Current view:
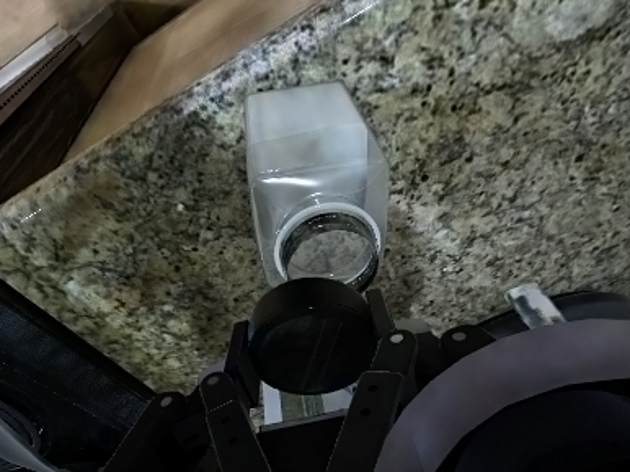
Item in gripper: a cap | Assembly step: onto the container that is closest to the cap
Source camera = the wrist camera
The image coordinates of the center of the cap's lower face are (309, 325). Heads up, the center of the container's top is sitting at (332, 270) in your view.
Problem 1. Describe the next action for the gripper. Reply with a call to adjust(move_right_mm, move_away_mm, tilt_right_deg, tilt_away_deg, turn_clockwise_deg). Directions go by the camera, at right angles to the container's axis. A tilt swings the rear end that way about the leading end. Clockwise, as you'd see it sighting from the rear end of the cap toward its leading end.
adjust(16.1, -1.7, 3, 3, 0)
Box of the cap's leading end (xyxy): [249, 276, 370, 365]
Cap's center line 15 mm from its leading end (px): (312, 349)
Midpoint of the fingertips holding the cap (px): (309, 318)
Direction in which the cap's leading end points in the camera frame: [-0.04, -0.71, 0.71]
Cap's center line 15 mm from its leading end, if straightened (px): (314, 350)
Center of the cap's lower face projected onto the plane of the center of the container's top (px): (301, 280)
